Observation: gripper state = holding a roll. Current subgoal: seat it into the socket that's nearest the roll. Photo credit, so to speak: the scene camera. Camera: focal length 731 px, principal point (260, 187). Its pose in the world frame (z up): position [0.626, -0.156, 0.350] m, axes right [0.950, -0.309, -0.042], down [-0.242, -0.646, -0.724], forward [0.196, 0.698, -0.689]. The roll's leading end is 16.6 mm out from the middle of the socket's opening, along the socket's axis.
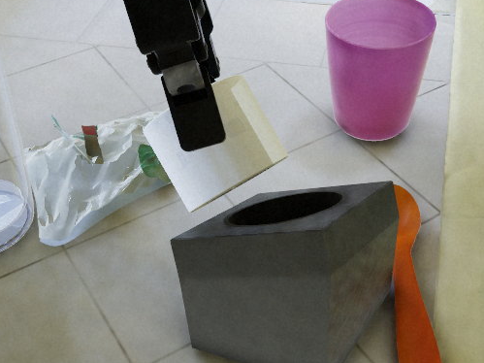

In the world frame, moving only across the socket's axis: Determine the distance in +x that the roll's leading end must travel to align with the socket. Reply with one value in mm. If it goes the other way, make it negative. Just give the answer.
20
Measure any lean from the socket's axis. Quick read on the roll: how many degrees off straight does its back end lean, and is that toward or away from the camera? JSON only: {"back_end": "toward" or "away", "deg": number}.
{"back_end": "away", "deg": 10}
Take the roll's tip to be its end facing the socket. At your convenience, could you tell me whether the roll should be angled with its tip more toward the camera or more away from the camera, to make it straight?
Away
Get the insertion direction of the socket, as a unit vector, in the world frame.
[0.00, -0.57, -0.82]
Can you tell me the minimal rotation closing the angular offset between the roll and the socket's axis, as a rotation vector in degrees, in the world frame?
[13, 13, -9]
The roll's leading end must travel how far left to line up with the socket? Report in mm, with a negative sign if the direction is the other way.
-20
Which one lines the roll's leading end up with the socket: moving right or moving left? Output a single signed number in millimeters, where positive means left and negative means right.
-20
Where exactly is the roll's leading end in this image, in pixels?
(239, 184)
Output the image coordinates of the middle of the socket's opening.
(285, 207)
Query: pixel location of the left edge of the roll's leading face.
(190, 213)
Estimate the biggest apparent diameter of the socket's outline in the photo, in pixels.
116 px
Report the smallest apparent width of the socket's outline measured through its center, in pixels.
24 px
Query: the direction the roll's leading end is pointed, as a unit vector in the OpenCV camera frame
[0.50, 0.87, 0.00]
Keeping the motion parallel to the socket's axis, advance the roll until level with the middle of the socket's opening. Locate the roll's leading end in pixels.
(246, 215)
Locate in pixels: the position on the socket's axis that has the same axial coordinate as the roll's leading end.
(278, 176)
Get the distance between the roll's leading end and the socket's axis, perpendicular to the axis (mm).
20 mm
